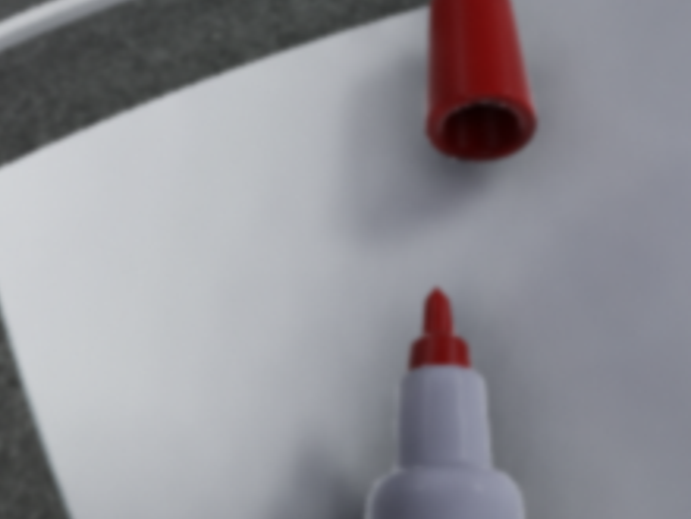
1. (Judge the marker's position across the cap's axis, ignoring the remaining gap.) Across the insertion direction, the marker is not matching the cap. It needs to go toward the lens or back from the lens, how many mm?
Back from the lens, 6.7 mm.
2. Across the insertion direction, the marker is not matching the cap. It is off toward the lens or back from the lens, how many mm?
Toward the lens, 6.7 mm.
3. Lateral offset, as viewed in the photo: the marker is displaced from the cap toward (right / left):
Left
